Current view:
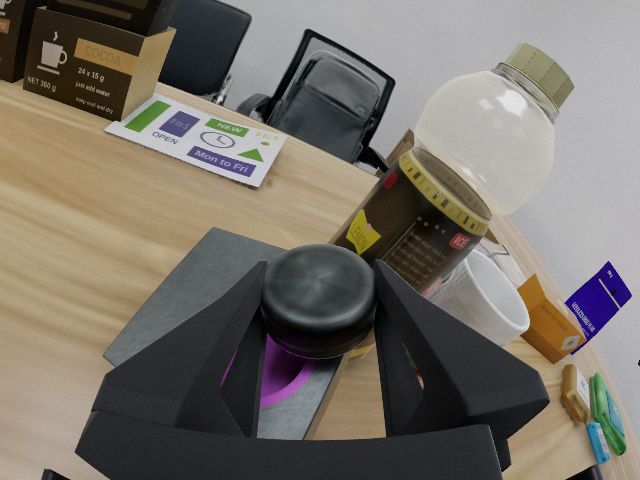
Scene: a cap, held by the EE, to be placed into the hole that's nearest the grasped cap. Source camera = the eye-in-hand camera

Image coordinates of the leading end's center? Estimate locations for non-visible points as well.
(318, 311)

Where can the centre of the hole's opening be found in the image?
(250, 343)

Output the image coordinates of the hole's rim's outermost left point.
(195, 353)

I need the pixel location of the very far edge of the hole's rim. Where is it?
(243, 298)

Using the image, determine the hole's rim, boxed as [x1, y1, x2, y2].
[195, 297, 308, 398]

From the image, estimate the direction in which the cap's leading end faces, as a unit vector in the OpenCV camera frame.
[0.01, 0.78, 0.63]

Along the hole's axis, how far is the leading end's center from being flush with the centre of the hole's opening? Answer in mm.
10.8 mm

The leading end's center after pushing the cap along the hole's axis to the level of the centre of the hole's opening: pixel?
(319, 326)

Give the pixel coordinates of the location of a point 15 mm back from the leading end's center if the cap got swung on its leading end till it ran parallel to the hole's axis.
(317, 287)

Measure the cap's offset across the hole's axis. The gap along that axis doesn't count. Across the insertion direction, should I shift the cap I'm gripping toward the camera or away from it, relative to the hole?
I should shift it toward the camera.

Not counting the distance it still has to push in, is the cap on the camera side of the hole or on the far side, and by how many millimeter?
On the far side, 1.0 mm.

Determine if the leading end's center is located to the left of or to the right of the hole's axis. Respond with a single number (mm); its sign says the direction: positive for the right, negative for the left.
+28.5

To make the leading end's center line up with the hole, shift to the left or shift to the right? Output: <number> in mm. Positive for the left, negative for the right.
+28.5

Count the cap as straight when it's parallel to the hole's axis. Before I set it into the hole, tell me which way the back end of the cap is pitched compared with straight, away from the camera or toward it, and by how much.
Away from the camera by 4°

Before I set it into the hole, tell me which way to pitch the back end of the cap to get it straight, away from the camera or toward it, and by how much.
Toward the camera by 4°

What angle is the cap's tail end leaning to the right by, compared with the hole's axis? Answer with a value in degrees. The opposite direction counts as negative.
+2

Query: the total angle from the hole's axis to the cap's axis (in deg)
5°
